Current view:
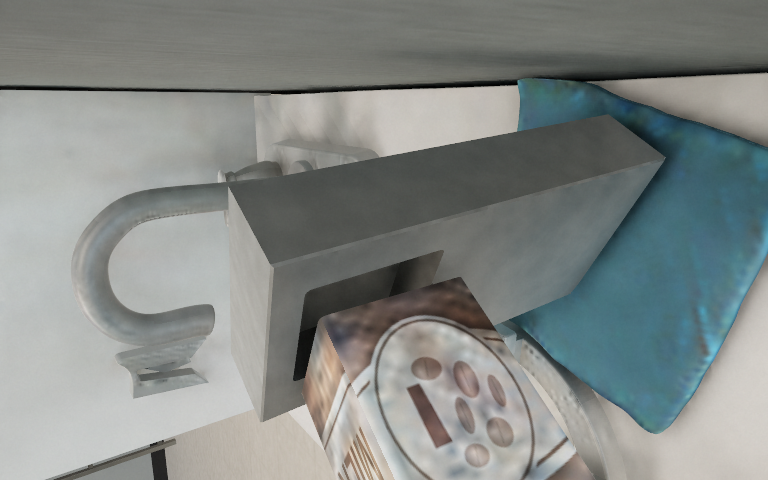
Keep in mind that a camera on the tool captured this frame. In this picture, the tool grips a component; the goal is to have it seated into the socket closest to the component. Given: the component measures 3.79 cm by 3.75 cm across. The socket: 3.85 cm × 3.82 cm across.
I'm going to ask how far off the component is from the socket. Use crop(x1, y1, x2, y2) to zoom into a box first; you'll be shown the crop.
crop(190, 120, 550, 480)
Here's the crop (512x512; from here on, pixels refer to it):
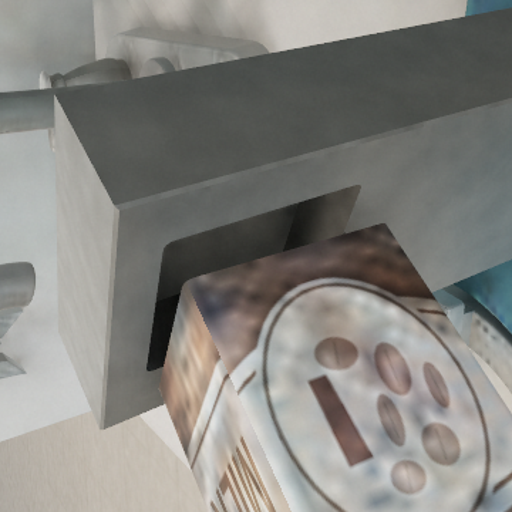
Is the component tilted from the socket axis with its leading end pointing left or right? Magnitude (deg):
4° right
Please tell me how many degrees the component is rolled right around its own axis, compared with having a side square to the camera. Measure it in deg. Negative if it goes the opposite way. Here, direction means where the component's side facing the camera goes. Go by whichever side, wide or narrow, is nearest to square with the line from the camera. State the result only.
25
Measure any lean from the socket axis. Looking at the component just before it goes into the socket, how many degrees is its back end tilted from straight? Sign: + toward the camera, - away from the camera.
-2°
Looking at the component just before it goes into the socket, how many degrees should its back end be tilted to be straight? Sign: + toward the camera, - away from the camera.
+2°
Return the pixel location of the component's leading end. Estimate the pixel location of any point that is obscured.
(268, 309)
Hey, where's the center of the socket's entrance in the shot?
(251, 281)
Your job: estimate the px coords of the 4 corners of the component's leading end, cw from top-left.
(183, 280), (388, 221), (329, 330), (157, 391)
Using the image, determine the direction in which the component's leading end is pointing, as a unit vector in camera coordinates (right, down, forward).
[-0.43, -0.73, 0.52]
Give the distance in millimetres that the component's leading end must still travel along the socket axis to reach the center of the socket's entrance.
6.5 mm
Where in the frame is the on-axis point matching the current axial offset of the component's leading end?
(268, 308)
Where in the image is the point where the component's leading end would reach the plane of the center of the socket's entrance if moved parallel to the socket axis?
(250, 282)
